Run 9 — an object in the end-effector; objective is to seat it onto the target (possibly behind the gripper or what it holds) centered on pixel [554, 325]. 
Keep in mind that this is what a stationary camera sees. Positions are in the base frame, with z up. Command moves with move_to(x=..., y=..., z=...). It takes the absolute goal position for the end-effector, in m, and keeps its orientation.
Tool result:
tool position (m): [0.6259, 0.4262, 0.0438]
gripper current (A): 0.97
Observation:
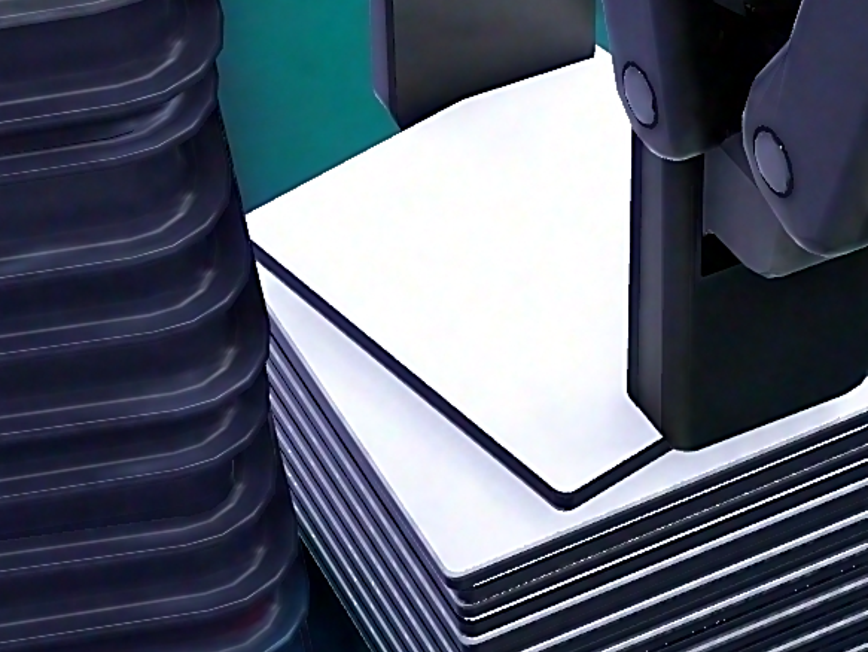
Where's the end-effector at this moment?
[0.6259, 0.4262, 0.0438]
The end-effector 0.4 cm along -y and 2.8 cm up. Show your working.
Now at [0.6259, 0.4262, 0.0438]
Move by [0.0000, -0.0040, 0.0280]
x: 0.6259 + 0.0000 = 0.6259
y: 0.4262 - 0.0040 = 0.4222
z: 0.0438 + 0.0280 = 0.0718
So: move_to(x=0.6259, y=0.4222, z=0.0718)
